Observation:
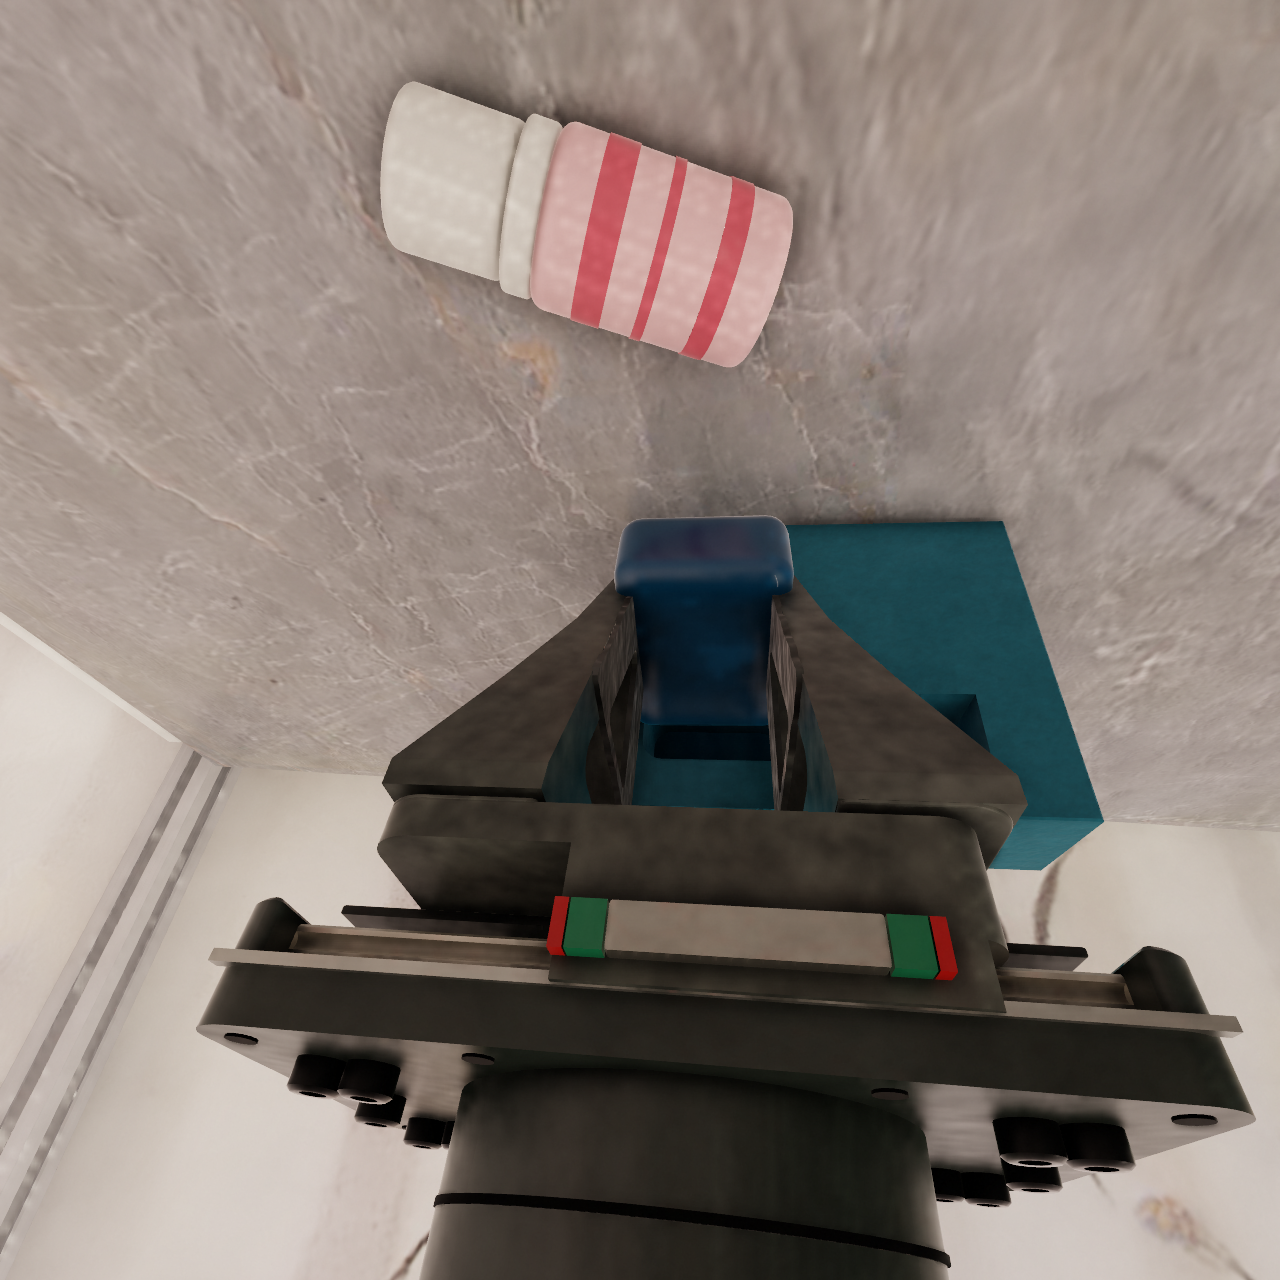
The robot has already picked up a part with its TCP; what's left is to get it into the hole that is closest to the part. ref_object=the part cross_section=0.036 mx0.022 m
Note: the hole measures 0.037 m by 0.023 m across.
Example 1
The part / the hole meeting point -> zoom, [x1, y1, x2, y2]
[480, 490, 870, 880]
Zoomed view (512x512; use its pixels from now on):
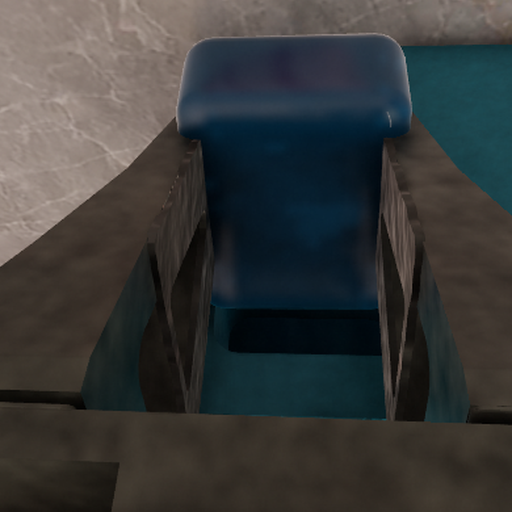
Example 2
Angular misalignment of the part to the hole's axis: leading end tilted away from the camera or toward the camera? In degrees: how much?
toward, 11.0°
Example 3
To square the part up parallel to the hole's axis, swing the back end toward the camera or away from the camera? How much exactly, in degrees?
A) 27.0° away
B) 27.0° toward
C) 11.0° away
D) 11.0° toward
D
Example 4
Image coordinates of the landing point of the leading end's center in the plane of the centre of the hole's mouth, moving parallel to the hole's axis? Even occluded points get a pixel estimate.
(297, 289)
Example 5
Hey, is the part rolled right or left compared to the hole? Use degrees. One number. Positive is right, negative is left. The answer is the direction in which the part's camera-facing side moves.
0.3
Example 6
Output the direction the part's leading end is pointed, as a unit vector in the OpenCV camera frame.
[0.08, 0.72, 0.69]
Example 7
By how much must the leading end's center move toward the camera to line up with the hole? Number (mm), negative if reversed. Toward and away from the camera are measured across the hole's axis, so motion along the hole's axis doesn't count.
2.4
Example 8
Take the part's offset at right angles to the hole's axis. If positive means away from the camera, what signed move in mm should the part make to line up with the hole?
-2.4 mm
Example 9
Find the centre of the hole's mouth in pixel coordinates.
(309, 300)
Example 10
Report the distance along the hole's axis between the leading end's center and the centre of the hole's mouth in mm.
5.7 mm
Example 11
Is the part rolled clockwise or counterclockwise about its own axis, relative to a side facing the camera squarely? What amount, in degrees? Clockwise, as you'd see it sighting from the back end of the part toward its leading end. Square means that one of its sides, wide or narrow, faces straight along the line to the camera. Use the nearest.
clockwise, 1.5°
